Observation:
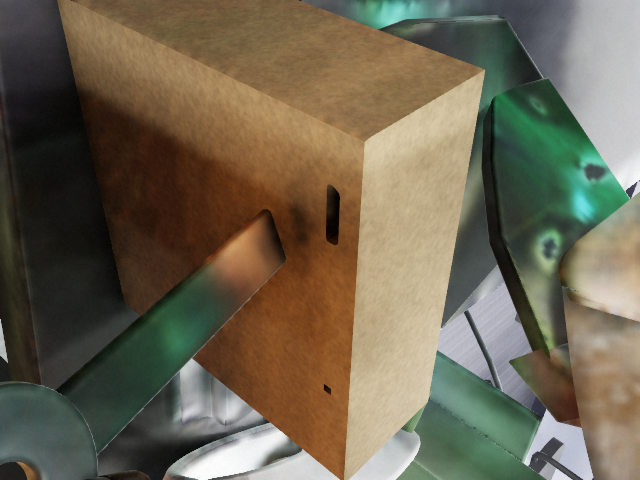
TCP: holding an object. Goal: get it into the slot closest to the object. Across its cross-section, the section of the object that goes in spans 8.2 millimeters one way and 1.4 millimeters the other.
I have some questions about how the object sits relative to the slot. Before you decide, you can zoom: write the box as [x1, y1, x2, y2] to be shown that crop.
[50, 50, 440, 440]
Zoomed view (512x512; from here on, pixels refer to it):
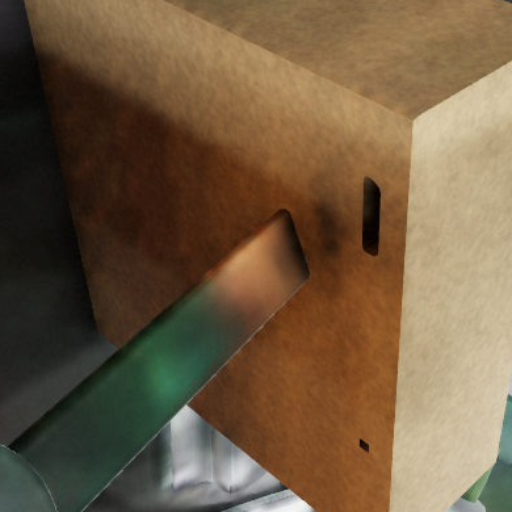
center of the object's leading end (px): (298, 241)
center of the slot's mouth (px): (371, 218)
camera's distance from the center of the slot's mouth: 8.8 cm
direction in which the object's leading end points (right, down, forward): [0.47, -0.51, 0.72]
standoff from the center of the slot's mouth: 2.7 mm
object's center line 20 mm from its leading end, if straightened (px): (134, 345)
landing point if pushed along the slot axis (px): (318, 229)
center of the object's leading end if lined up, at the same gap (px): (351, 231)
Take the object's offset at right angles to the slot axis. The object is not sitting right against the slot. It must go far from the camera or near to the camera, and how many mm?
Near to the camera, by 8.5 mm.
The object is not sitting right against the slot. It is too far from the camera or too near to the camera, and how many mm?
Too far from the camera, by 8.5 mm.
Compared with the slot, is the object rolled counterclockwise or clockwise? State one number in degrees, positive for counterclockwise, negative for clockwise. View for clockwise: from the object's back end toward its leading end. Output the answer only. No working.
22
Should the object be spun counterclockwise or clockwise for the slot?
Clockwise
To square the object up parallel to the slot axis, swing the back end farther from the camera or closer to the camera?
farther
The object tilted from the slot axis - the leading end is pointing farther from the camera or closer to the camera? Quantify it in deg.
12° farther
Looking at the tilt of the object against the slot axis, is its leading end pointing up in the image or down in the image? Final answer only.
up
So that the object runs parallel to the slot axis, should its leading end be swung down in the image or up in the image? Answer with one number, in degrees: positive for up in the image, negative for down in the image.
-9
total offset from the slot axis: 8.7 mm
